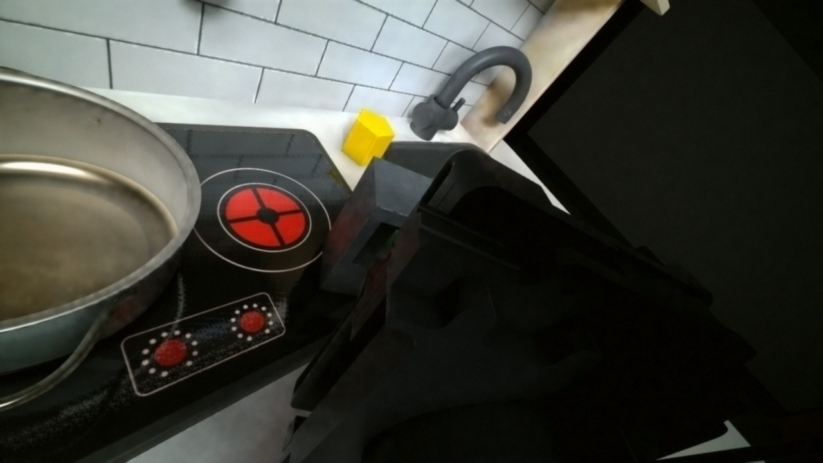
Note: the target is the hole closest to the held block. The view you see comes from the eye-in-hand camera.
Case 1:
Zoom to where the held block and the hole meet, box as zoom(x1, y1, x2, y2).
zoom(280, 140, 480, 340)
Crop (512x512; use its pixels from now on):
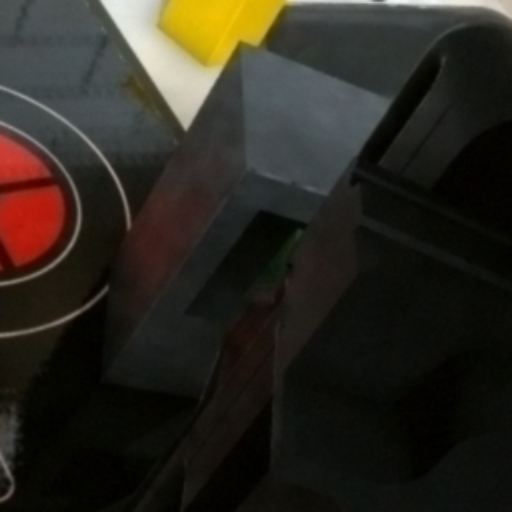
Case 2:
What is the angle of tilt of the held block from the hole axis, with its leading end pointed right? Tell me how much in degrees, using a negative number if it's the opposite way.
+11
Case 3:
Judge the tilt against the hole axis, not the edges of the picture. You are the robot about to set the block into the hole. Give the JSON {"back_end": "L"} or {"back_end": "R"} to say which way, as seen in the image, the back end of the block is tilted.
{"back_end": "L"}
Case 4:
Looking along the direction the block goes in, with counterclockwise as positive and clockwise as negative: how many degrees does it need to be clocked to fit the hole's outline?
-3°
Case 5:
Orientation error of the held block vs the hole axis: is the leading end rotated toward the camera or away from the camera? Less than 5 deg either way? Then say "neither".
neither
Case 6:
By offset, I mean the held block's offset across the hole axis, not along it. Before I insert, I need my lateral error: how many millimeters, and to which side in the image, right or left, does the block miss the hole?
8.0 mm, right
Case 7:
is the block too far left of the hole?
no
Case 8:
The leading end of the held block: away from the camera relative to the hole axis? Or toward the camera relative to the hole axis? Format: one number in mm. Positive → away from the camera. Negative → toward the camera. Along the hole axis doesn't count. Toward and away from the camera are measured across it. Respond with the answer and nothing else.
-0.9
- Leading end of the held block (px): (312, 298)
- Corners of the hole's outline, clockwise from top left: (259, 209), (372, 243), (287, 336), (183, 313)
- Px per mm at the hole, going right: 4.4
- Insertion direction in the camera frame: [-0.11, -0.77, 0.63]
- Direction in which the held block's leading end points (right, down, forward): [0.09, -0.76, 0.65]
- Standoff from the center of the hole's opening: 6.8 mm
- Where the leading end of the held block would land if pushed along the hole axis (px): (309, 273)
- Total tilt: 11 deg
